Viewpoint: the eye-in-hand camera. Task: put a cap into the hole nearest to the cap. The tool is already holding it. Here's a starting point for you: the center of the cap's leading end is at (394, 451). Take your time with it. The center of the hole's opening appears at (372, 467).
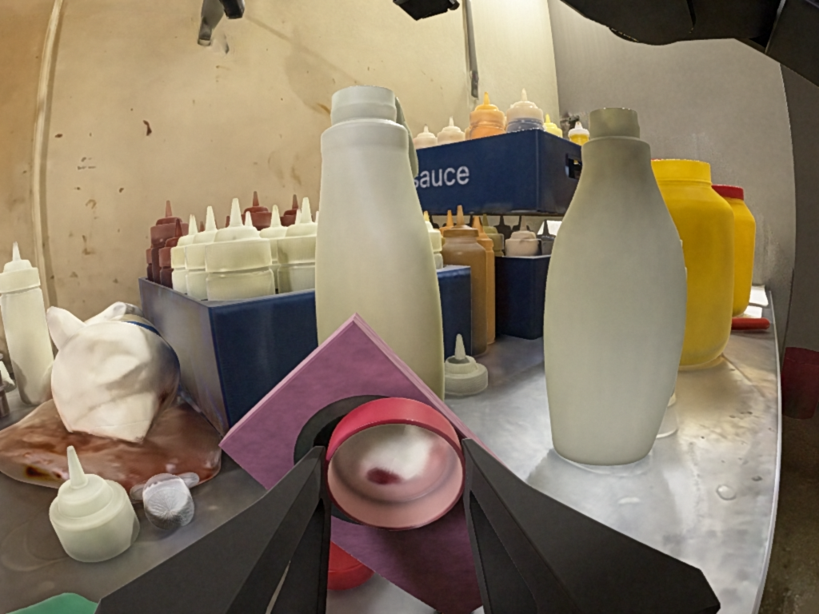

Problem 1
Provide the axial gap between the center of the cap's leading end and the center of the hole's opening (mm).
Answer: 3.4 mm
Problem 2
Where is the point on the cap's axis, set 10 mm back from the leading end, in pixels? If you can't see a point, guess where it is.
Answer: (394, 471)
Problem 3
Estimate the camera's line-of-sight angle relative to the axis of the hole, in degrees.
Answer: 33 deg
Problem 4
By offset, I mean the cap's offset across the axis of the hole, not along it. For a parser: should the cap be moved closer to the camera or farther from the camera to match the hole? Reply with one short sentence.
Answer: It should be moved farther from the camera.
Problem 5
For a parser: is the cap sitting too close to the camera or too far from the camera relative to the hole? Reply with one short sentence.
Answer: It is too close to the camera.
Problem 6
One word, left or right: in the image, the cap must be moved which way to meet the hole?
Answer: left
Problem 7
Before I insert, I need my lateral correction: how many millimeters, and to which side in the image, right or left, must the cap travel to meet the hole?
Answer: 6.4 mm, left
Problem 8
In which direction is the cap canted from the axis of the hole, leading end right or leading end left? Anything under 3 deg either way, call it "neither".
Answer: neither
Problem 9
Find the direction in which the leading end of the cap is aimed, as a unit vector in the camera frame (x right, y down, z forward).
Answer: [-0.05, -0.24, 0.97]
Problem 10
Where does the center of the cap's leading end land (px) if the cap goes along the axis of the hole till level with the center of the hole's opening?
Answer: (394, 445)
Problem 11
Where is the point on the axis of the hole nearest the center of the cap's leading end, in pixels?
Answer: (372, 473)
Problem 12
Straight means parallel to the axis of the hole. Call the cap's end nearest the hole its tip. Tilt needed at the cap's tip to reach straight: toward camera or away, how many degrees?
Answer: Away, 3°
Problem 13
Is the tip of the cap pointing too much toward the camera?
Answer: Yes
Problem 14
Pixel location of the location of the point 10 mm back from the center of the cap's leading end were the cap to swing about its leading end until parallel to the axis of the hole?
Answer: (394, 470)
